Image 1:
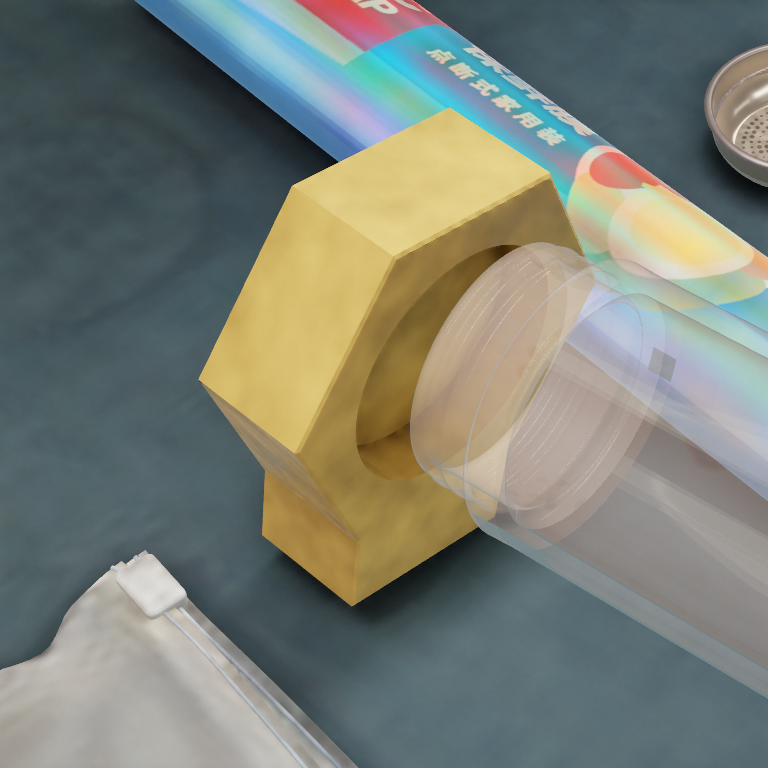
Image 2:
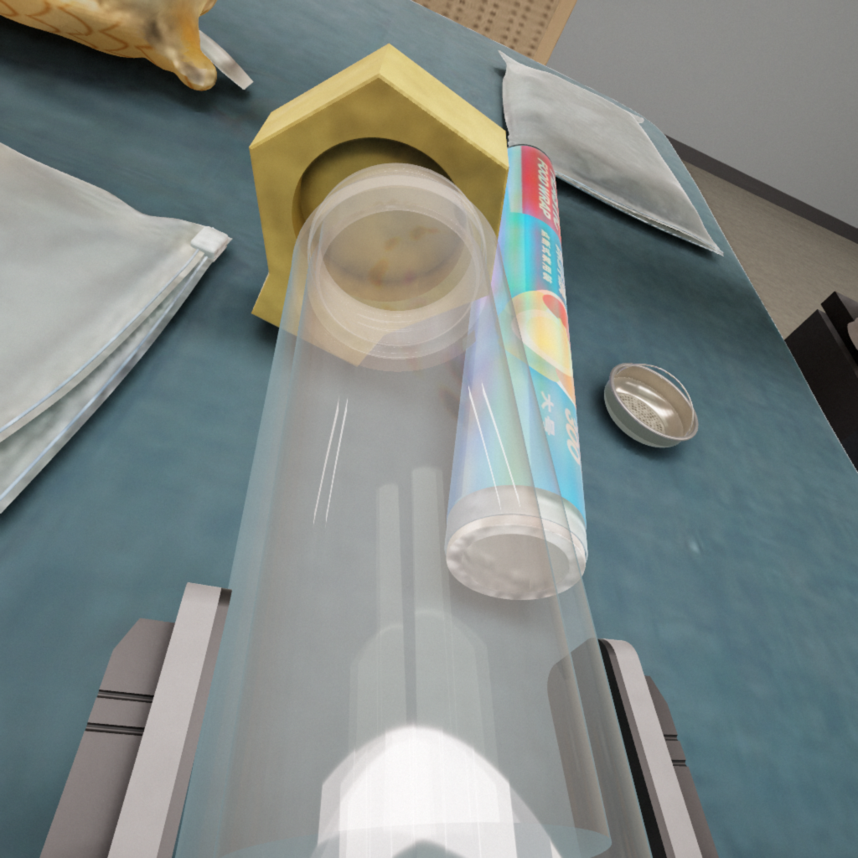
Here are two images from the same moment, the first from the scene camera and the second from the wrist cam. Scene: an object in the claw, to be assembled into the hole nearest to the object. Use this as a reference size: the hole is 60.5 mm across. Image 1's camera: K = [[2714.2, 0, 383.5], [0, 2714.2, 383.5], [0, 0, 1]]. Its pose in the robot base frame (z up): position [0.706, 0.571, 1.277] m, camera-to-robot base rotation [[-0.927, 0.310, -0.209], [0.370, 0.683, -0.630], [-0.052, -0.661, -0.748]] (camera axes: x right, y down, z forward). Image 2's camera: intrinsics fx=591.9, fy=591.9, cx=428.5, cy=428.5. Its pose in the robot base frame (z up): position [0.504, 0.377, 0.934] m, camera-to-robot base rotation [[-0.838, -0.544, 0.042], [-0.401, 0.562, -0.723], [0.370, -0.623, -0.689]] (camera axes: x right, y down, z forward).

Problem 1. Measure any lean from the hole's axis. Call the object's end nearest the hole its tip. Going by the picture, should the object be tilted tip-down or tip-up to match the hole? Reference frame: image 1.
tip-up
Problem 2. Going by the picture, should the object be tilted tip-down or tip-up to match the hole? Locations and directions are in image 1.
tip-up
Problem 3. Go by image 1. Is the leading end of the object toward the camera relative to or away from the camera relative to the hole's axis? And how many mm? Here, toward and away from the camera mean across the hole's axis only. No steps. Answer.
Away, 5.4 mm
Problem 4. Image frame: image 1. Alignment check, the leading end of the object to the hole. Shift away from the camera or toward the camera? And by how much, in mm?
Toward, 5.4 mm
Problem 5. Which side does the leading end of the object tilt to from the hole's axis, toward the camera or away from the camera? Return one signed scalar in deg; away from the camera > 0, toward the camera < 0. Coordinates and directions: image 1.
-1.2
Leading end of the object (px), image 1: (492, 359)
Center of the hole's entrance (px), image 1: (454, 364)
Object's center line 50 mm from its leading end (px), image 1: (674, 461)
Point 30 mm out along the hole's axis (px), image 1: (553, 434)
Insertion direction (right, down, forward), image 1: [-0.70, -0.51, 0.50]
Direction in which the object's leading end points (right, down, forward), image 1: [-0.76, -0.44, 0.48]
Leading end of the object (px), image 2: (397, 246)
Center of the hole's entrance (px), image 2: (379, 228)
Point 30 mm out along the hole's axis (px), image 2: (369, 275)
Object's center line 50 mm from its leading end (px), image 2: (399, 336)
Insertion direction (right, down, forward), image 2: [0.05, -0.73, 0.68]
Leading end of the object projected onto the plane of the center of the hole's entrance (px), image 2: (398, 240)
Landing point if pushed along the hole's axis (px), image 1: (478, 350)
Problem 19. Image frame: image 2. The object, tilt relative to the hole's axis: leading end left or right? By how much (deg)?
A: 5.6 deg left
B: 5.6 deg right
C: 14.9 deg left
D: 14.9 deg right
A
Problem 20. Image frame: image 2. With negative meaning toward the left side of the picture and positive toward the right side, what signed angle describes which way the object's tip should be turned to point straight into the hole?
+5.6°
